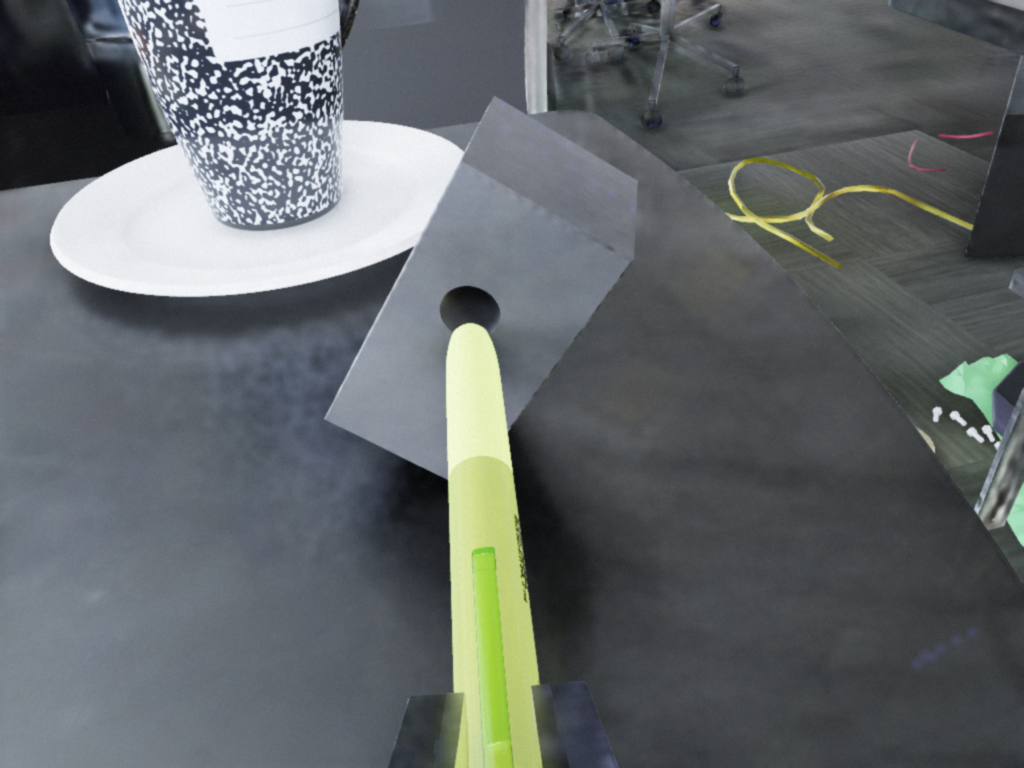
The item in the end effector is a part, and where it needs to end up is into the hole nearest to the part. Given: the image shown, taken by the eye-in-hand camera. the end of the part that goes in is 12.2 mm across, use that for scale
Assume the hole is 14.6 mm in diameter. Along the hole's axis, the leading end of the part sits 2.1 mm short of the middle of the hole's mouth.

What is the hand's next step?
Swing the part's back end 12 degrees left and 4 degrees farther from the camera, pivoting on its leading end. Shift the part 1.9 mm left and 5.2 mm closer to the camera. Then push it straight in.

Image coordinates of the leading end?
[470, 337]

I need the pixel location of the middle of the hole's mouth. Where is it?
[470, 313]

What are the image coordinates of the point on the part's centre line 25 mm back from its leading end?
[474, 399]

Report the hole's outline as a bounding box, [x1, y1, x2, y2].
[439, 286, 500, 338]

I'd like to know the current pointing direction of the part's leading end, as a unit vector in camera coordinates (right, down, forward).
[-0.08, -0.58, 0.81]

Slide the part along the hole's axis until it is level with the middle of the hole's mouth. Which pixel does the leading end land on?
[471, 332]
